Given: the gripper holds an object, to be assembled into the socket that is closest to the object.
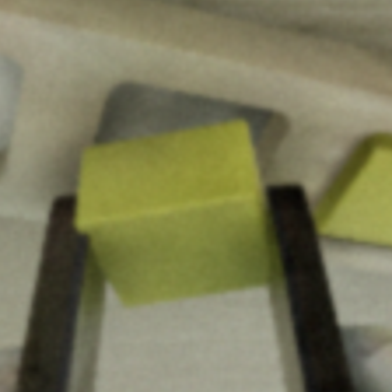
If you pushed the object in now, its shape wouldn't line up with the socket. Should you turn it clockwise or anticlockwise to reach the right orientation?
Turn it clockwise.

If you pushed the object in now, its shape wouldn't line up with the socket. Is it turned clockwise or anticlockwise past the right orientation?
It's turned anticlockwise past it.

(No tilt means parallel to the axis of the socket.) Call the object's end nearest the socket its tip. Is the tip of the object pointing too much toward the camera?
Yes

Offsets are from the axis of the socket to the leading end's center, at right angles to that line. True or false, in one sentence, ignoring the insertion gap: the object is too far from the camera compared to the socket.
True, it is too far from the camera.

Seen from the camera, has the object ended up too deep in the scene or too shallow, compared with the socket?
Too deep

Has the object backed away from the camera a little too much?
Yes
